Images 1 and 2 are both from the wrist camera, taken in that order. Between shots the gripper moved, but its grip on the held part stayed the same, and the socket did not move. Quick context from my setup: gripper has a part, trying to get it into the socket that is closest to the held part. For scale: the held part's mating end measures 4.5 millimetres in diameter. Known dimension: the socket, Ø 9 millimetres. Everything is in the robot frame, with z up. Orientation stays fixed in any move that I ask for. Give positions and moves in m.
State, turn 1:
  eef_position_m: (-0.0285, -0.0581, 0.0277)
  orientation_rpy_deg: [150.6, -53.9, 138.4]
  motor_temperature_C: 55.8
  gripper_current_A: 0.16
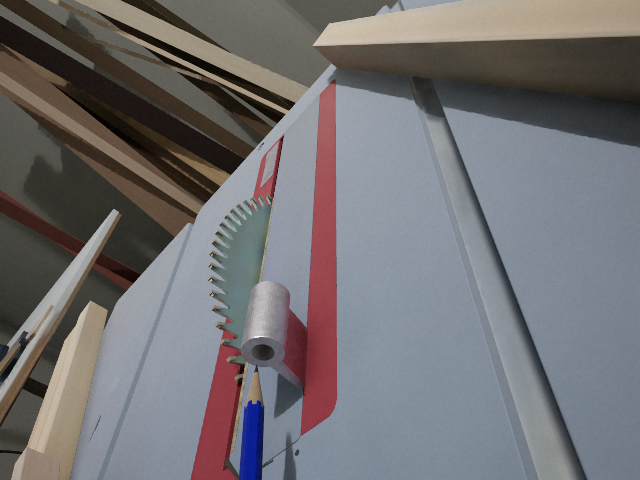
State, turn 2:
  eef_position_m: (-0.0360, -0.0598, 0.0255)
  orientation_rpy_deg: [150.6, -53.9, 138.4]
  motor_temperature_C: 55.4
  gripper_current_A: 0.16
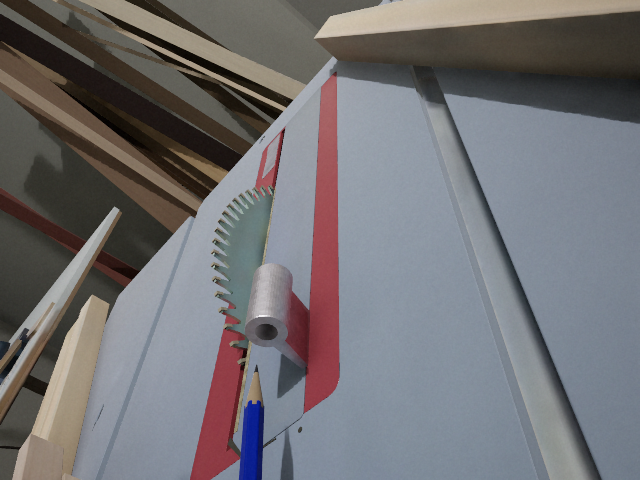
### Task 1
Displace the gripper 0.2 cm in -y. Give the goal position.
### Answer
(-0.0360, -0.0618, 0.0255)
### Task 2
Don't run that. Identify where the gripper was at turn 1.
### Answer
(-0.0285, -0.0581, 0.0277)
